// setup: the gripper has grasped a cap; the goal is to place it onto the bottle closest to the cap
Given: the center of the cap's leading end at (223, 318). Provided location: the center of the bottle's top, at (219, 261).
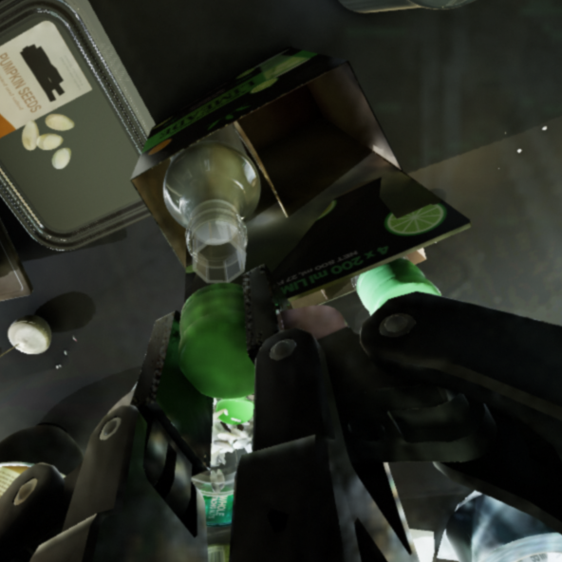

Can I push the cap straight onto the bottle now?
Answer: No. Swing the cap's rear end 2° away from the camera, pivoting on its leading end. Then push it straight on.
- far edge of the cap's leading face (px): (227, 352)
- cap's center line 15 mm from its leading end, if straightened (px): (227, 358)
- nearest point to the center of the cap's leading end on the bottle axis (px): (225, 318)
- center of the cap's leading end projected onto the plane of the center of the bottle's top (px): (218, 261)
